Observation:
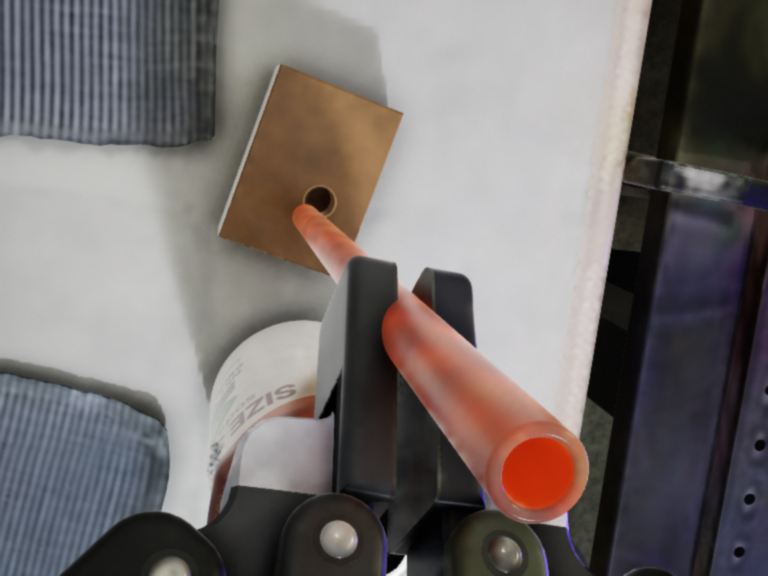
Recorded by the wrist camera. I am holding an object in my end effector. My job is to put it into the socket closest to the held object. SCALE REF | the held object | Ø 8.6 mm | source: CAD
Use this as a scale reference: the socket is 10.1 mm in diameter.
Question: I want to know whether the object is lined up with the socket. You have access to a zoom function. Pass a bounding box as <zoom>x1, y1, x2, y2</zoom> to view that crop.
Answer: <zoom>240, 180, 350, 290</zoom>
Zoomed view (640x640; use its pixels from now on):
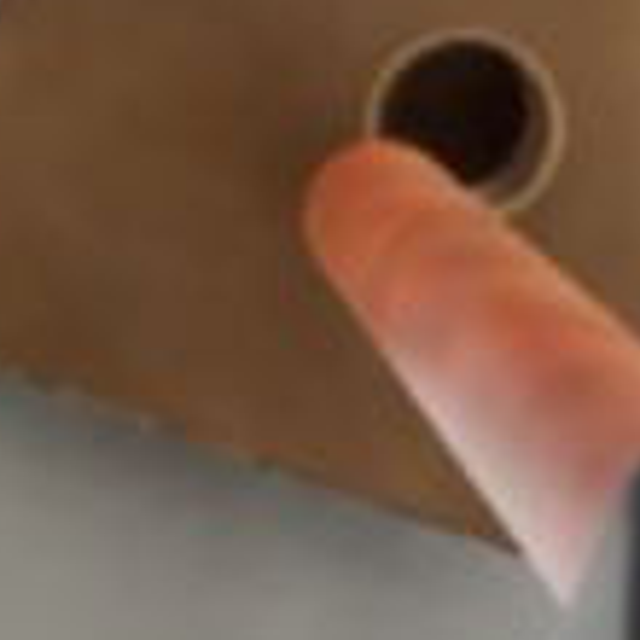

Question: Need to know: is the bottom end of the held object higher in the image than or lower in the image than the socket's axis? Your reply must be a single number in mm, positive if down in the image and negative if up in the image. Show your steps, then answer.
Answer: Leading end at (380, 217), socket at (464, 127)
Gap along the axis ≈ 8.8 mm
Pushed straight in, it lands at (366, 199)
Its miss has a component of 70.0 px down in the image
Scale that way ≈ 17.37 px/mm
Offset = 70.0 / 17.37 = 4.0 mm
Final answer: 4.0

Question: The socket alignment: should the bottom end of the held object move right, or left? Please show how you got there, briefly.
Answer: Leading end at (380, 217), socket at (464, 127)
Gap along the axis ≈ 8.8 mm
Pushed straight in, it lands at (366, 199)
Its miss has a component of 99.4 px left
Scale that way ≈ 17.37 px/mm
Offset = 99.4 / 17.37 = 5.7 mm
Final answer: right

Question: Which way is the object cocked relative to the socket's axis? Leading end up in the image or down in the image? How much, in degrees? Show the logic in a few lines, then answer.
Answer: Leading end at (380, 217)
50 mm back along its center line: (469, 315)
If it were straight, that would be at (481, 341)
The difference has a component of 26.6 px up in the image
At about 21.29 px/mm, that's 26.6 / 21.29 = 1.2 mm
Its tail end leans asin(1.2 / 50) = 1° that way, so its leading end points down in the image
Final answer: down, 1°

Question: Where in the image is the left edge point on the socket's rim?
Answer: (376, 129)

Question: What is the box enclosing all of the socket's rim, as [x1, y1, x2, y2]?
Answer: [376, 39, 551, 215]

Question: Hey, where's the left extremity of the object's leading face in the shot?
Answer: (303, 218)

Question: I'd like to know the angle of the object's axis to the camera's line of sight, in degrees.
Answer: 7°

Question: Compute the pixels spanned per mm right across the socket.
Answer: 17.3

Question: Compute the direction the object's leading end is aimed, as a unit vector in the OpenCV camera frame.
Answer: [-0.17, -0.17, 0.97]
